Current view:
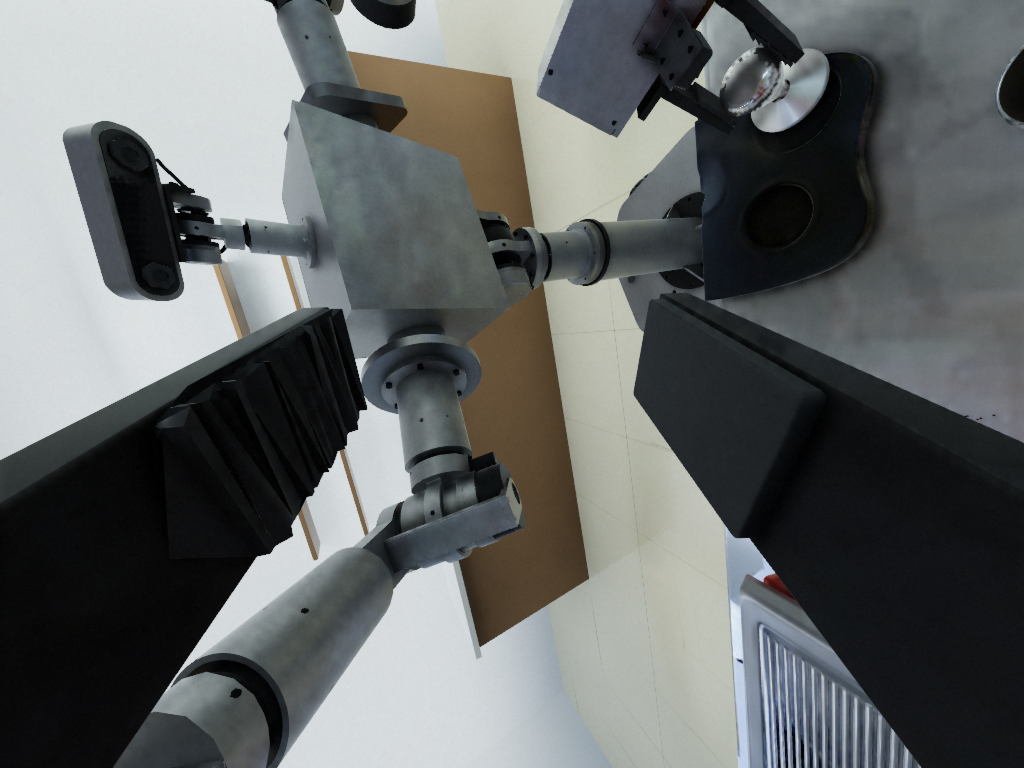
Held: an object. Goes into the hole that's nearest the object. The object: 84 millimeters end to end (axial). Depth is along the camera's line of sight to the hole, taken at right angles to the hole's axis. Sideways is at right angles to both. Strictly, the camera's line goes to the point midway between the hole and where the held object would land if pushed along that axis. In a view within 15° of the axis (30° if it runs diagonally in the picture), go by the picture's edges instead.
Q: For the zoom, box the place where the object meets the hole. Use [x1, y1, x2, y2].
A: [670, 0, 900, 230]
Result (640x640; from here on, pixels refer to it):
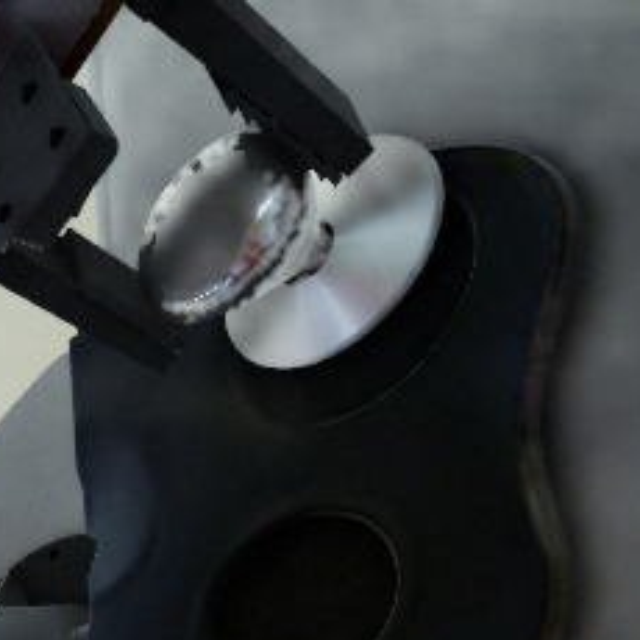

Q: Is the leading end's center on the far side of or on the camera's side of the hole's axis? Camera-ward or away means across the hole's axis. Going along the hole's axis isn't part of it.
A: Far side

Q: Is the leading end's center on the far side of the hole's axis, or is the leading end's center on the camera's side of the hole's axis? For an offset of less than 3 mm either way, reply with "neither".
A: Far side

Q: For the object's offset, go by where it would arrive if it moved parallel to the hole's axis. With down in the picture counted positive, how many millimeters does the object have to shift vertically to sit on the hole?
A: 11 mm

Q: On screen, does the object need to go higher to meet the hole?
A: No

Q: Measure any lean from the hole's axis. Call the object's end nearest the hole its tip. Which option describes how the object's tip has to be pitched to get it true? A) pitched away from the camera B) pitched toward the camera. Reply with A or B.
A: B

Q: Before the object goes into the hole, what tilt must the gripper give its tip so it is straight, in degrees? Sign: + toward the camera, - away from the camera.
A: +4°
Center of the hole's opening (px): (343, 311)
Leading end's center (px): (329, 259)
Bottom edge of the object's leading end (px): (268, 366)
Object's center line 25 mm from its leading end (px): (294, 250)
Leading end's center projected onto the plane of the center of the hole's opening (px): (336, 261)
